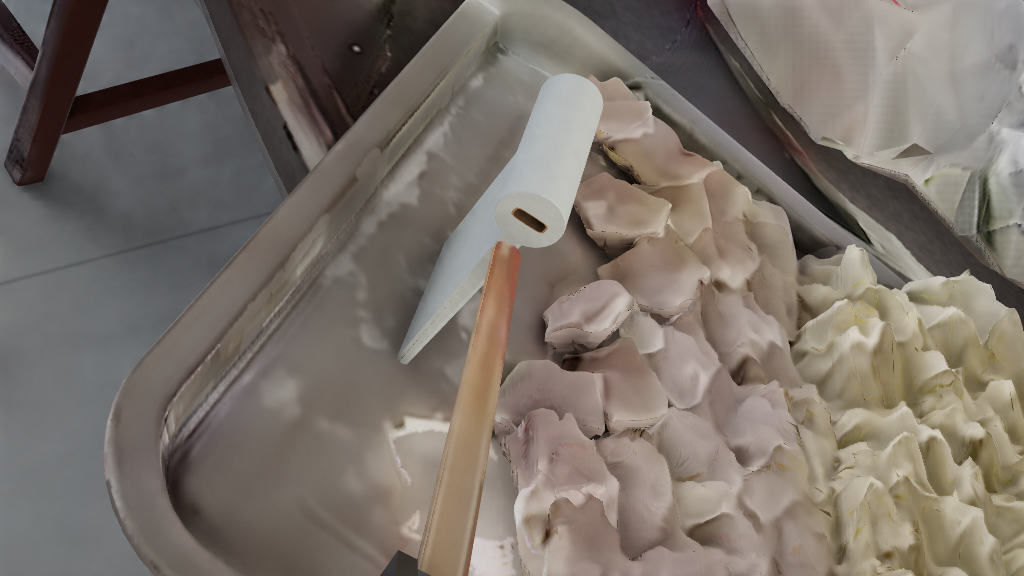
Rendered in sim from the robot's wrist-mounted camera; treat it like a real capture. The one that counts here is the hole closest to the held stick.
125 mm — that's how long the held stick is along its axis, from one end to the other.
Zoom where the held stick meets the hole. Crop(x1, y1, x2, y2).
crop(410, 160, 600, 350)
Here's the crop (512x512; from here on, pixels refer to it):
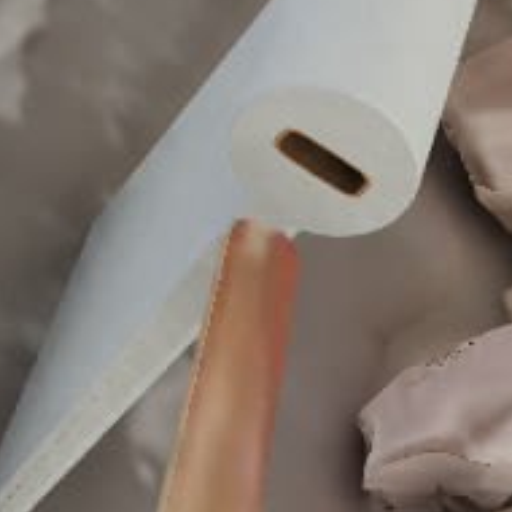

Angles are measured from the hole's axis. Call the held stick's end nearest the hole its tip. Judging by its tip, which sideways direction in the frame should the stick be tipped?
Right

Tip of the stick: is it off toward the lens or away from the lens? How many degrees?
Away from the lens, 8°

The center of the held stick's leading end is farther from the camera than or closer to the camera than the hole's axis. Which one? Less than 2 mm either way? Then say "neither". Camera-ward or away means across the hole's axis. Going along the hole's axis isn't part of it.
farther

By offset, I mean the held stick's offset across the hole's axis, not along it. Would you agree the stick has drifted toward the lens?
No
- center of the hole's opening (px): (322, 163)
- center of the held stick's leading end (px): (265, 234)
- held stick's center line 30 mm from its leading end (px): (218, 464)
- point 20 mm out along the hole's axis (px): (266, 322)
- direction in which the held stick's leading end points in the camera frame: [0.12, -0.61, 0.78]
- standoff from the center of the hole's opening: 7.4 mm
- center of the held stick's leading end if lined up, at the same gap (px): (302, 220)
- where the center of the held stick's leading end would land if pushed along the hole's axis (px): (285, 177)
